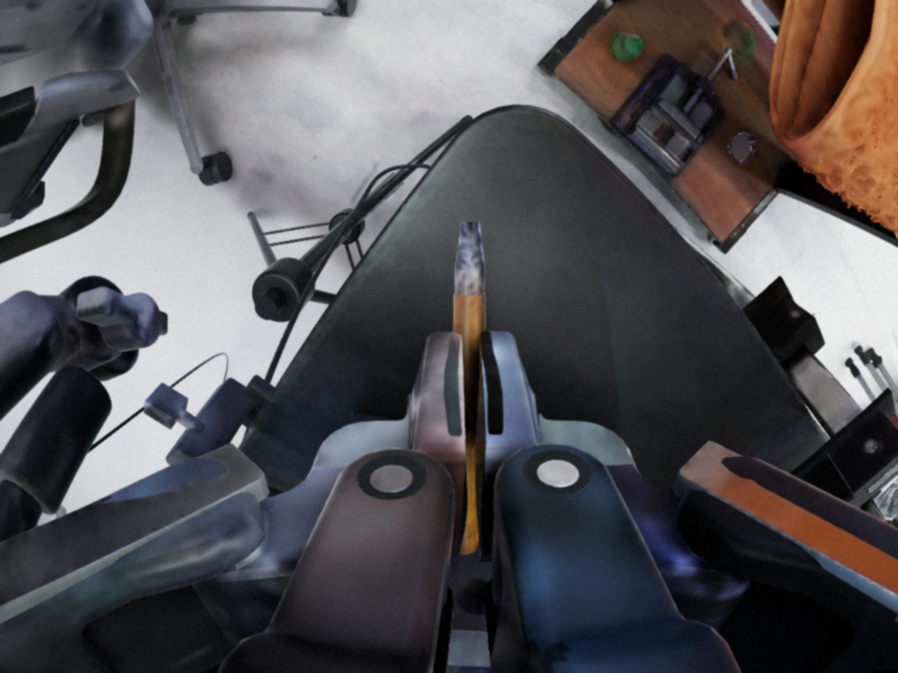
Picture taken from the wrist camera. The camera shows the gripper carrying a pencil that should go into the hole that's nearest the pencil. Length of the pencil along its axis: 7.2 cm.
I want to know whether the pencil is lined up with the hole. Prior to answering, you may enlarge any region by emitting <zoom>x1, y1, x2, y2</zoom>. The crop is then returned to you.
<zoom>340, 403, 610, 673</zoom>
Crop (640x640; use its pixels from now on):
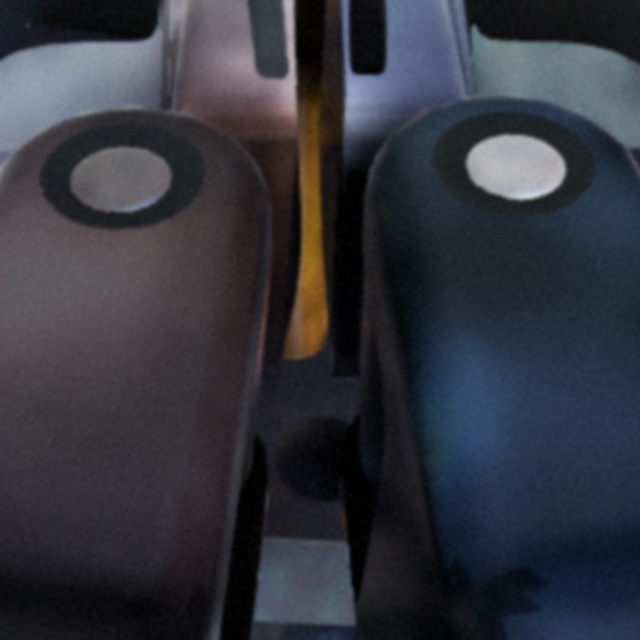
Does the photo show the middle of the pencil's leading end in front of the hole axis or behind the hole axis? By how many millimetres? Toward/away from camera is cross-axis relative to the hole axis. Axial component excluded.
6.7 mm behind
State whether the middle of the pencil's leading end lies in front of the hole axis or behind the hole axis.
Behind
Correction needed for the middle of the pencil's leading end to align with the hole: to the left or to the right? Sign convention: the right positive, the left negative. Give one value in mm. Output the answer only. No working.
6.1
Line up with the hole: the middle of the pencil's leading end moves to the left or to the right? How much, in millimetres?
6.1 mm right
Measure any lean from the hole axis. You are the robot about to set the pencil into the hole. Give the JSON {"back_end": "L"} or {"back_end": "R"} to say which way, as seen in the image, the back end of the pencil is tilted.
{"back_end": "L"}
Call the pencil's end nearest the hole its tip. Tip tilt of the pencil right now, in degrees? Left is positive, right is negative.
-10.2°
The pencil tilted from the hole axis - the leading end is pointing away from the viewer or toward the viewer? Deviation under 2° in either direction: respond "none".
Toward
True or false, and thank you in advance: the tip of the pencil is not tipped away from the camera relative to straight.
True
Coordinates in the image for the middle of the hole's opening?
[322, 458]
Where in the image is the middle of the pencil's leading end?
[294, 344]
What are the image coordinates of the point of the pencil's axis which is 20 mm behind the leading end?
[298, 181]
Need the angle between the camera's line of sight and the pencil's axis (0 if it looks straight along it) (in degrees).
47.6
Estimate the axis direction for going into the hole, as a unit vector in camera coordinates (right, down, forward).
[-0.12, 0.87, 0.48]
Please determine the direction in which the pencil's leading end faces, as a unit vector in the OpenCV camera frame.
[0.00, 0.97, 0.26]
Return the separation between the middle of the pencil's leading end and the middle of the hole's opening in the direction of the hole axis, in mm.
9.3
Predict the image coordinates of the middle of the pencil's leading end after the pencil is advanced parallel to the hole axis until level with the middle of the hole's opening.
[282, 390]
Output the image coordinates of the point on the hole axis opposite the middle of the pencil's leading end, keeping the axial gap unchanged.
[338, 414]
